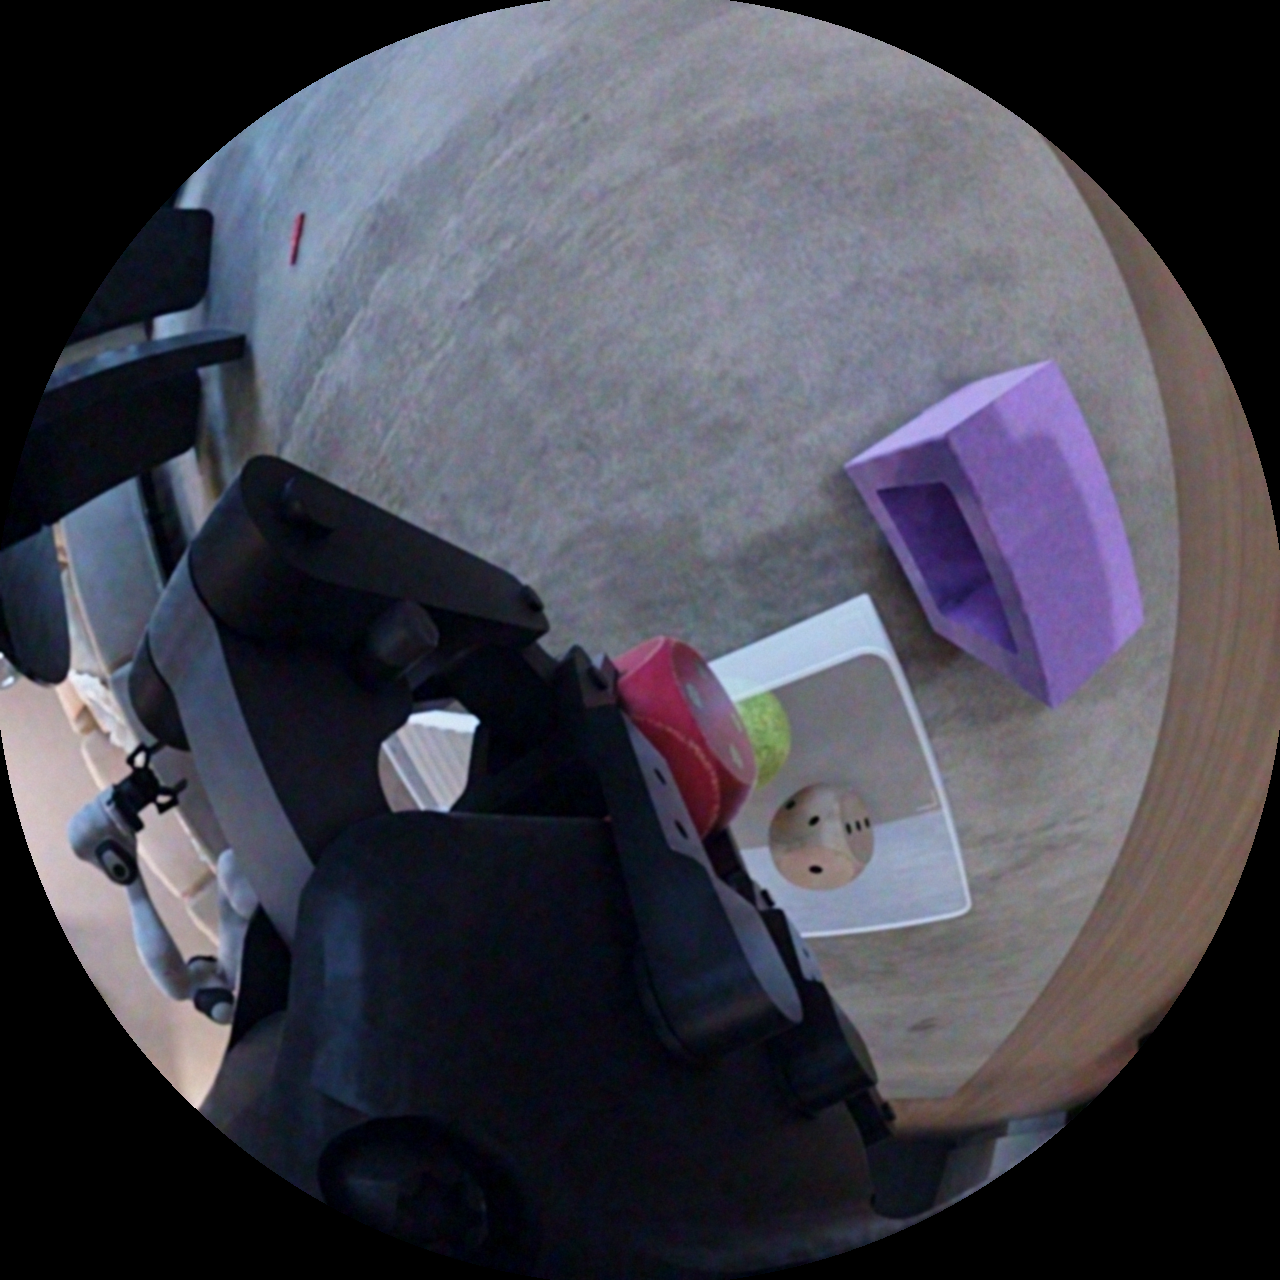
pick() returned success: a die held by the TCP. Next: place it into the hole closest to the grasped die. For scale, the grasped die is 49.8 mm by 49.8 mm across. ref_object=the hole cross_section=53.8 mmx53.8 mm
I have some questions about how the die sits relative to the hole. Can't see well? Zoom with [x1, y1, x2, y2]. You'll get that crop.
[510, 300, 1280, 1070]
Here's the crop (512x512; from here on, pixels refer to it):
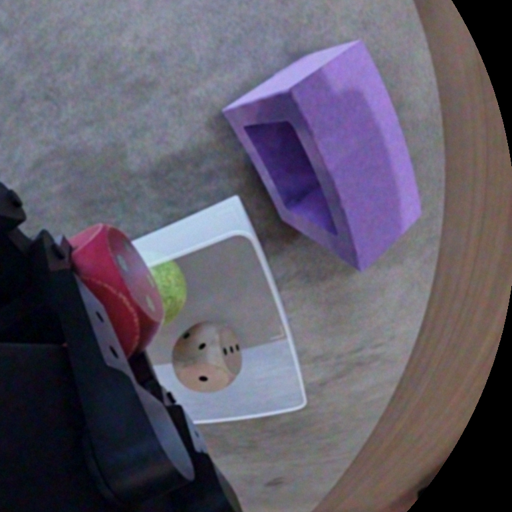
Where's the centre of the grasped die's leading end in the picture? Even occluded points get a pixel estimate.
(138, 272)
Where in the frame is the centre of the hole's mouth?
(288, 174)
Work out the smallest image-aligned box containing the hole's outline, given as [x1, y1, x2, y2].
[241, 120, 339, 237]
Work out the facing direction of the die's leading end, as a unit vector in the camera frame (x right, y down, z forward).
[0.80, -0.51, -0.32]
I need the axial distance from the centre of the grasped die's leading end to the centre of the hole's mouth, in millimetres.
82.7 mm
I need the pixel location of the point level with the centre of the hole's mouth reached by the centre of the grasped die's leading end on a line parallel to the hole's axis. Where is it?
(299, 165)
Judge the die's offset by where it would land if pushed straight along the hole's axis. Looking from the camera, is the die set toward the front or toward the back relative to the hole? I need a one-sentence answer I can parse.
It is set toward the front.
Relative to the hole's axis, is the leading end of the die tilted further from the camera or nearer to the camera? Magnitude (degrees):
Nearer, 1°
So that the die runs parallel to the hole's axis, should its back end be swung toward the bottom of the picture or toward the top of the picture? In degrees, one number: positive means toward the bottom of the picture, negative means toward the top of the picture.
+2
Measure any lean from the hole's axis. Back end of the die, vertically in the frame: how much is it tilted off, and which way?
2°, up
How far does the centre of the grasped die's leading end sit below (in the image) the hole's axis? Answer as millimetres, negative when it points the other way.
-0.2
